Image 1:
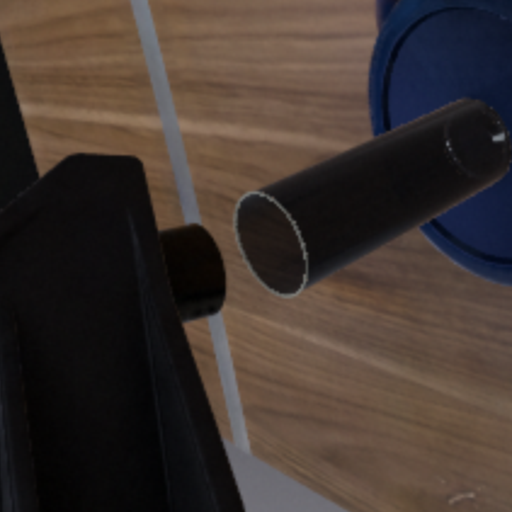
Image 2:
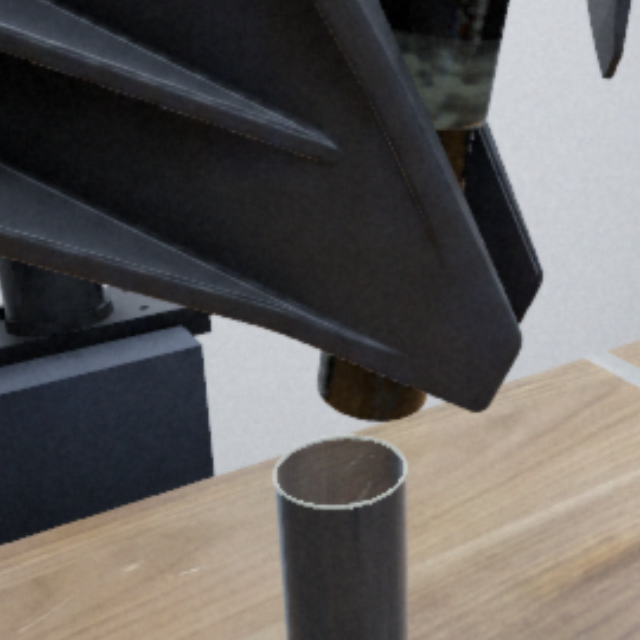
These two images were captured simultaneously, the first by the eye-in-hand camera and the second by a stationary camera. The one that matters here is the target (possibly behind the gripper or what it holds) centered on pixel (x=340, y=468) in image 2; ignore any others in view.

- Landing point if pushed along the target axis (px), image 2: (373, 450)
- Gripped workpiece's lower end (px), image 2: (371, 391)
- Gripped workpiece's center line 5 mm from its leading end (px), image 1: (177, 275)
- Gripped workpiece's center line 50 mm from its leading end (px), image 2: (424, 44)
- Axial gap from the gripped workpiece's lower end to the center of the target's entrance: 9.5 mm
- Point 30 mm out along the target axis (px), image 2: (331, 268)
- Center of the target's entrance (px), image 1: (268, 245)
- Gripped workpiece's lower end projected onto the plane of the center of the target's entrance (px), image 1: (247, 248)

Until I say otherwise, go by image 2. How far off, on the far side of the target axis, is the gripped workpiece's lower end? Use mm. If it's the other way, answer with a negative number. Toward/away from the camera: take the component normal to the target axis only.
4.4
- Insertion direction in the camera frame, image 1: [0.87, -0.35, 0.36]
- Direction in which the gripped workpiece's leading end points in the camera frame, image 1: [0.93, -0.18, 0.31]

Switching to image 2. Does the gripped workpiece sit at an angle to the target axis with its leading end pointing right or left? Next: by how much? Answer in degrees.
Left, 9°

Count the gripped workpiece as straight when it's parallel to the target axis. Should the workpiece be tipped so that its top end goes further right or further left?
left

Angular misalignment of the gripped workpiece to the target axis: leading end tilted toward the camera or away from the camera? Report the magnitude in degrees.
Away, 6°

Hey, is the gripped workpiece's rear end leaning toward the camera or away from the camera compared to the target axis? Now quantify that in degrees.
Toward, 6°

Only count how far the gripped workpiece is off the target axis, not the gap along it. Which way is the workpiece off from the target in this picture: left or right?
right

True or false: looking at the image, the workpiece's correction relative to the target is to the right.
False
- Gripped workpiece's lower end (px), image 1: (204, 269)

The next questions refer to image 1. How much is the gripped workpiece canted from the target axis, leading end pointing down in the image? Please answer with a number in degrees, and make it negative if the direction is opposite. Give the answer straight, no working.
11

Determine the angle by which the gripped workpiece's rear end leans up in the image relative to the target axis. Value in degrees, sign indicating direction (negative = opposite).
11
